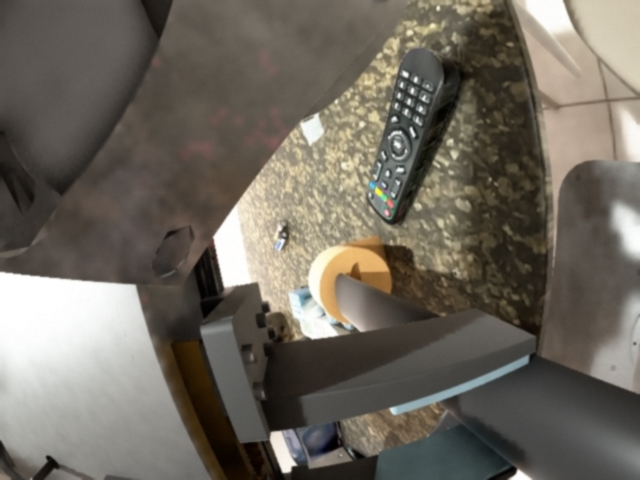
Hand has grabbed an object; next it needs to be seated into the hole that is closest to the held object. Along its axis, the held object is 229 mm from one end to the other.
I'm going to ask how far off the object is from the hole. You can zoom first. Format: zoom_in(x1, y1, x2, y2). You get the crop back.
zoom_in(260, 220, 390, 350)
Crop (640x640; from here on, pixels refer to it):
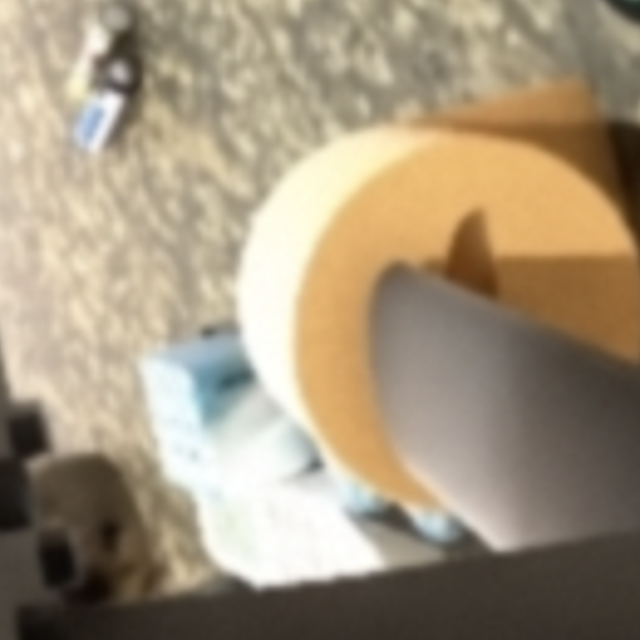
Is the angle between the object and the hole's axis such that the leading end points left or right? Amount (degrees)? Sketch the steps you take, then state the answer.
Leading end at (396, 379)
50 mm back along its center line: (497, 456)
If it were straight, that would be at (503, 456)
The difference has a component of 5.5 px left
At about 7.15 px/mm, that's 5.5 / 7.15 = 0.8 mm
Its tail end leans asin(0.8 / 50) = 1° that way, so its leading end points right
Final answer: Right, 1 degree
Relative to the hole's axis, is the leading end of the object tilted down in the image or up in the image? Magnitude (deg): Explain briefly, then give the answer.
Leading end at (396, 379)
50 mm back along its center line: (497, 456)
If it were straight, that would be at (503, 456)
The difference has a component of 0.5 px up in the image
At about 7.29 px/mm, that's 0.5 / 7.29 = 0.1 mm
Its tail end leans asin(0.1 / 50) = 0° that way
Final answer: 0 degrees
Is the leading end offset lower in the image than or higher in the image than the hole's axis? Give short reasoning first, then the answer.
Leading end at (396, 379), hole at (476, 329)
Gap along the axis ≈ 2.3 mm
Pushed straight in, it lands at (392, 376)
Its miss has a component of 42.6 px down in the image
Scale that way ≈ 5.91 px/mm
Offset = 42.6 / 5.91 = 7.2 mm
Final answer: Lower
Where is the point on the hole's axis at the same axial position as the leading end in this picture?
(481, 331)
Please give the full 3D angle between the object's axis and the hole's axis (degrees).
1 degree
